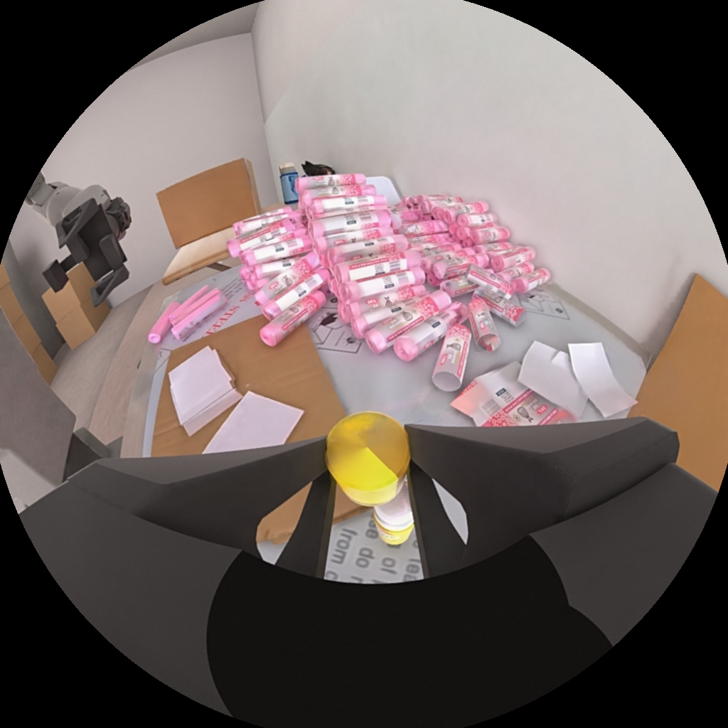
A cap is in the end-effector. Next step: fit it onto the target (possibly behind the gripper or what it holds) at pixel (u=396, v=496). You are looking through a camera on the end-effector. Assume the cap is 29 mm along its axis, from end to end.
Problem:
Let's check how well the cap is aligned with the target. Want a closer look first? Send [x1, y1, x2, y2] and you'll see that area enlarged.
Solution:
[330, 410, 450, 530]
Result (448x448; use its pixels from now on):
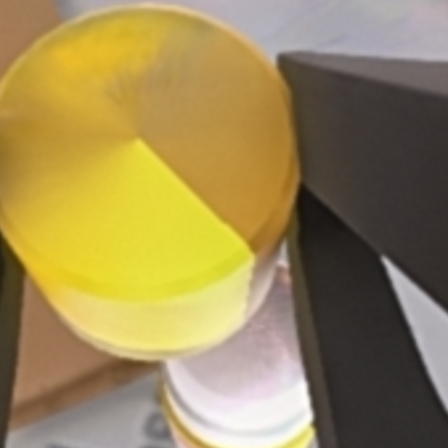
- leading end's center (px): x=155, y=241
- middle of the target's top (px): x=248, y=324
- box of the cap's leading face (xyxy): [33, 130, 277, 359]
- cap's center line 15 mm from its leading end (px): x=148, y=196
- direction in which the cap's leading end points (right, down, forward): [0.07, 0.65, 0.76]
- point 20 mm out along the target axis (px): x=251, y=268
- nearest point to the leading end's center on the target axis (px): x=250, y=284
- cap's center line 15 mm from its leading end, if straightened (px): x=143, y=183
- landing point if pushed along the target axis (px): x=164, y=286
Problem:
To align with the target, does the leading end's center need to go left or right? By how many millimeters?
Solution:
right, 9.3 mm
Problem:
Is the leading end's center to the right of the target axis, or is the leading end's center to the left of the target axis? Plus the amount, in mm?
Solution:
left, 9.3 mm
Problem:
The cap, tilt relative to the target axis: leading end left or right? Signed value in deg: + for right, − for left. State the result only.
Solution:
-1
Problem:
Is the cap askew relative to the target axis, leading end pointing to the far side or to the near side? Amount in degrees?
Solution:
far side, 5°
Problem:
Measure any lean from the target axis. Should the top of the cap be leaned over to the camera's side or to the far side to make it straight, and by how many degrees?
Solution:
To the far side, 5 degrees.
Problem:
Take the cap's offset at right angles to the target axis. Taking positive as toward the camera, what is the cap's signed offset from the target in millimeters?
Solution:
-5.8 mm
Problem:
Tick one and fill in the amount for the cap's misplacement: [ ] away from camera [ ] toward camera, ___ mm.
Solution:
Away from camera, 5.8 mm
